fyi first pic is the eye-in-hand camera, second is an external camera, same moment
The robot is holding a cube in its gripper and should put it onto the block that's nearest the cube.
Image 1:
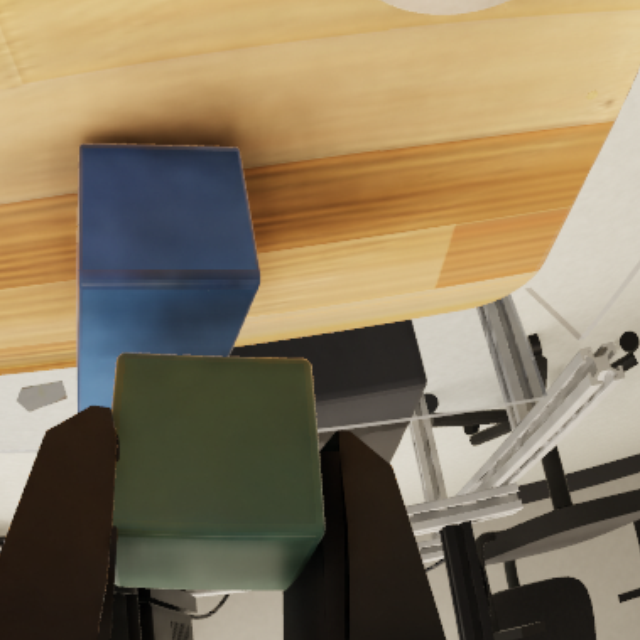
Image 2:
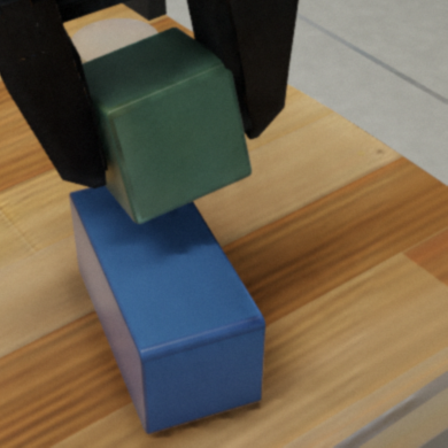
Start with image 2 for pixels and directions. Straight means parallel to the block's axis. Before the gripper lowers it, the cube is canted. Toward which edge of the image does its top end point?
Left

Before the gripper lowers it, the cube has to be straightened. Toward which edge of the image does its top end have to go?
Right

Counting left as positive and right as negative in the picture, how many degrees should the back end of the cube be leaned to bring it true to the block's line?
-10°

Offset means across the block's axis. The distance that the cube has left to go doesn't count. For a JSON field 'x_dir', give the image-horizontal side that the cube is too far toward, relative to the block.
right

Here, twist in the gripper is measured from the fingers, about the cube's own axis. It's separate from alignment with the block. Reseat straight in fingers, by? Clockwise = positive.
+7°

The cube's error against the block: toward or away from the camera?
Away

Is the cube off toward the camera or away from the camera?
away from the camera

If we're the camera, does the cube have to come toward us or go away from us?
toward us

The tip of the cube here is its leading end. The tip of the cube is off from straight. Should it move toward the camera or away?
away

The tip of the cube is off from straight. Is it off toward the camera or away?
toward

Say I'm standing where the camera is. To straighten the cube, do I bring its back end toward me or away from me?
Toward

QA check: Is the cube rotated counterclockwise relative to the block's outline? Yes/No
Yes

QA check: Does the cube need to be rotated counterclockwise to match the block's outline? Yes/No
No
